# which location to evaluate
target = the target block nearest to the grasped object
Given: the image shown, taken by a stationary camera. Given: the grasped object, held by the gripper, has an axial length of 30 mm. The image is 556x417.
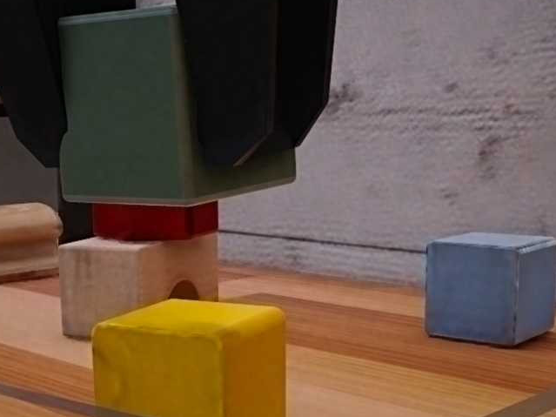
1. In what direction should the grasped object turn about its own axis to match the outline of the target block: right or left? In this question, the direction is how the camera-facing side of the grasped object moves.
Right
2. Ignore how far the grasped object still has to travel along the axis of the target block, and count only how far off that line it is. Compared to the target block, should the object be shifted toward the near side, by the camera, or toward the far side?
Toward the far side, 21.4 mm.
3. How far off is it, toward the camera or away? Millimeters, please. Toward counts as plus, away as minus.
+21.4 mm
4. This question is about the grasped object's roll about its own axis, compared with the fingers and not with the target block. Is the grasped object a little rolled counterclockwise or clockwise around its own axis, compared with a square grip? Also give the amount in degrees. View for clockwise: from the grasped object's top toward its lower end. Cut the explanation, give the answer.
9 deg clockwise
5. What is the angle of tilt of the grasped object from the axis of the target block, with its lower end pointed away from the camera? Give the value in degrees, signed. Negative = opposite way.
3
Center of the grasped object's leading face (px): [180, 193]
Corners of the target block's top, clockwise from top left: [90, 322], [166, 297], [285, 306], [220, 334]
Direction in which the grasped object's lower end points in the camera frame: [0.06, 0.96, 0.26]
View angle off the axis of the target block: 79 deg
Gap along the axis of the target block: 25.5 mm
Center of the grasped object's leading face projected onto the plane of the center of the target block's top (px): [184, 337]
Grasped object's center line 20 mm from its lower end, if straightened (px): [177, 74]
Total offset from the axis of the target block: 21.5 mm
